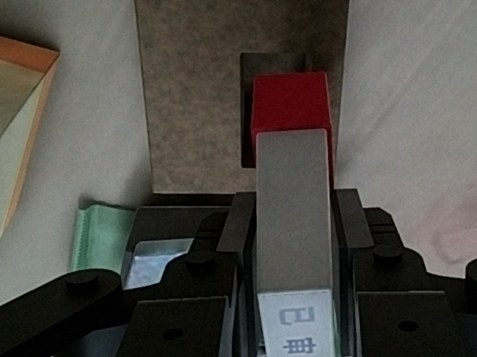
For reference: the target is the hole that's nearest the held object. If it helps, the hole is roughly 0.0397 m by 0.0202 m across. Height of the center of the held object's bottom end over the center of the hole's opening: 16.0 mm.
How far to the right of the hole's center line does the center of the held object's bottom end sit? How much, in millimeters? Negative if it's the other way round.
+5.3

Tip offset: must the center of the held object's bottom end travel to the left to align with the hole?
yes

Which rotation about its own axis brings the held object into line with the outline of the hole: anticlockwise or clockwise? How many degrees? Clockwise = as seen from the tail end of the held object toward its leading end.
clockwise, 6°

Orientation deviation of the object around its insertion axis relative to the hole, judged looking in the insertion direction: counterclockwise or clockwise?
counterclockwise

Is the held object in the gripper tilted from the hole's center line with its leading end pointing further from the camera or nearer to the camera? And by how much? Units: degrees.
nearer, 5°

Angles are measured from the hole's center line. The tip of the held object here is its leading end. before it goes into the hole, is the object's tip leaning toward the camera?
yes

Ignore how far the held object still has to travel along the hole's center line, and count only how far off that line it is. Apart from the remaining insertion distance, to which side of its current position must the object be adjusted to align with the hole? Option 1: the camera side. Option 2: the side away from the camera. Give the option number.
2

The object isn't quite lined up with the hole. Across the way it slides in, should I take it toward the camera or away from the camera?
away

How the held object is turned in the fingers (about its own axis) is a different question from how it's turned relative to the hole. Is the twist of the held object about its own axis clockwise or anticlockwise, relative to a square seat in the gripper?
anticlockwise
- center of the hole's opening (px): [275, 113]
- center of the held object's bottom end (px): [294, 131]
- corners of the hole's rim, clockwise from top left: [239, 52], [312, 53], [306, 168], [240, 168]
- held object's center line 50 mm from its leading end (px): [298, 282]
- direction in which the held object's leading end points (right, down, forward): [-0.04, -0.58, 0.81]
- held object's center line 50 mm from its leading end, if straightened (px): [302, 268]
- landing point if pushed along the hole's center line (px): [293, 101]
